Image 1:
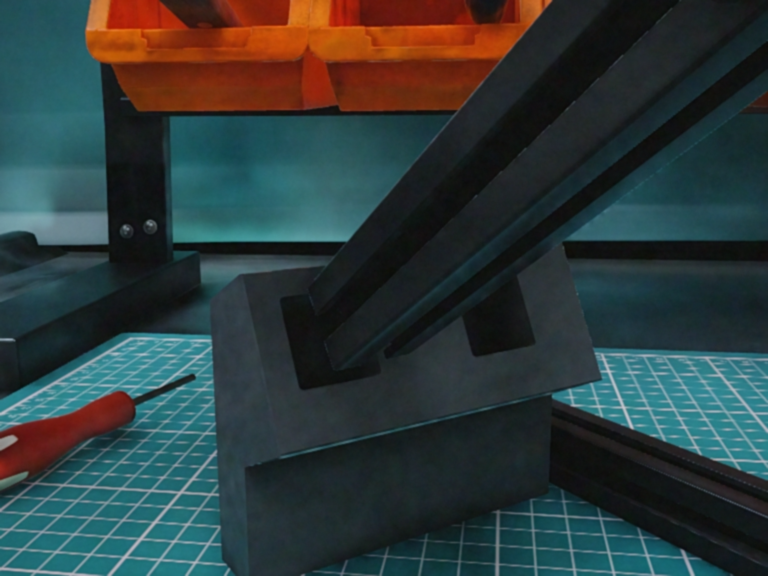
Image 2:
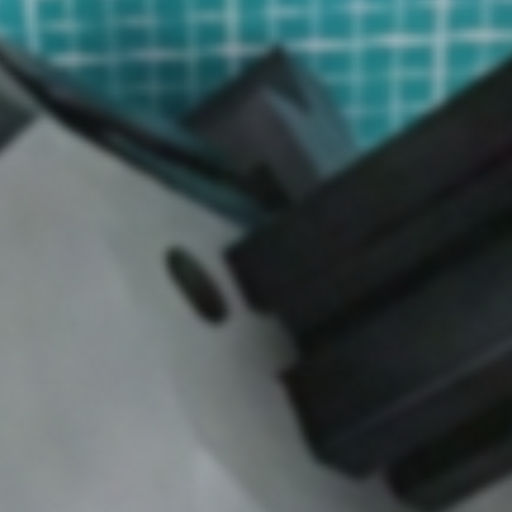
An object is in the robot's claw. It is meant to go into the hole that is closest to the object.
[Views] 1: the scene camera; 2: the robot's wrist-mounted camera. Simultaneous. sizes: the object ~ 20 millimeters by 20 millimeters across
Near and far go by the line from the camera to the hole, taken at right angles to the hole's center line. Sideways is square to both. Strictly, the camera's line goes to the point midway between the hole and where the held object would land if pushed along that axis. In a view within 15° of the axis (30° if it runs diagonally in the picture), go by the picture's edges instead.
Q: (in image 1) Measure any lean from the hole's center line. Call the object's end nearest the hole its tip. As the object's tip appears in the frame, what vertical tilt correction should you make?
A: Tip tilted up
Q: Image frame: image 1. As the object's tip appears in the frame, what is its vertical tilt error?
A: Tip tilted down
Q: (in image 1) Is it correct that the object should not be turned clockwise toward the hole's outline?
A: No
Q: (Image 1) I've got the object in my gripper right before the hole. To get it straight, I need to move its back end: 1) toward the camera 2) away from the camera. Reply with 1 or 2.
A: 2
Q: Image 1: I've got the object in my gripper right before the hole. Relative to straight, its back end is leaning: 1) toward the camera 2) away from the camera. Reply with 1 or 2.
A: 1
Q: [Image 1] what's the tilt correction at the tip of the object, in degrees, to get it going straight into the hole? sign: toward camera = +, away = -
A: +2°
